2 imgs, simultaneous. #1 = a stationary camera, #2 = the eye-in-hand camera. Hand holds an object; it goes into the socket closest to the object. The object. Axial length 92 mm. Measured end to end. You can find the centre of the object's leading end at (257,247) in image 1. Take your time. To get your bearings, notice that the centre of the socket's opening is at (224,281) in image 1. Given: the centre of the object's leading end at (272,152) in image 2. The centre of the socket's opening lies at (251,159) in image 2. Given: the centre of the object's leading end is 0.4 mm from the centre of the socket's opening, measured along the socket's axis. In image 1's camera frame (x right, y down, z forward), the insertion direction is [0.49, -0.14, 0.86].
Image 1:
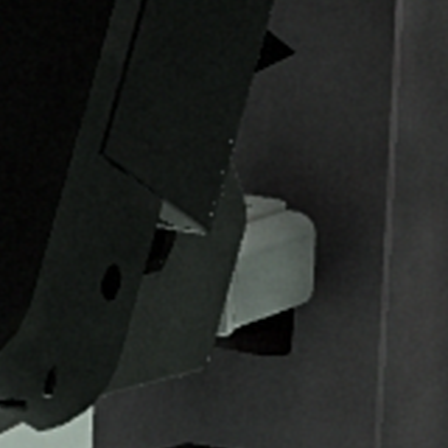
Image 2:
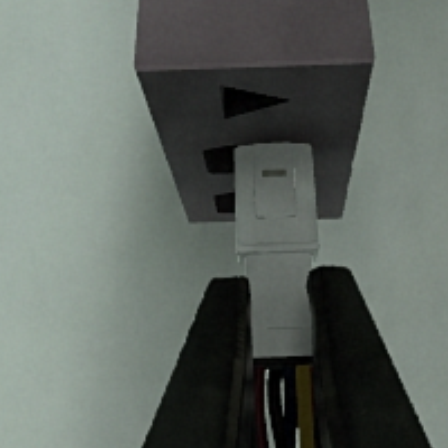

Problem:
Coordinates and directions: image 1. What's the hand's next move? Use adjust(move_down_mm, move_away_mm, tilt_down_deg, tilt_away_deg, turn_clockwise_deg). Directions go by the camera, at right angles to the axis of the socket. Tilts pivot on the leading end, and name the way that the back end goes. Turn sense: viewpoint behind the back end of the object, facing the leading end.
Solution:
adjust(1.9, 4.3, -1, 0, 0)
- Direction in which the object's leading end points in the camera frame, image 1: [0.49, -0.16, 0.86]
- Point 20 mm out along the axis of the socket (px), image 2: (254,308)
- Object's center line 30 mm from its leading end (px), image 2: (284,396)
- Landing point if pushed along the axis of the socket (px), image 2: (272,150)
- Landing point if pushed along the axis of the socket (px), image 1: (259,246)
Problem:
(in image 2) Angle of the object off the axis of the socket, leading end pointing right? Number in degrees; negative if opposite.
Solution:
-1
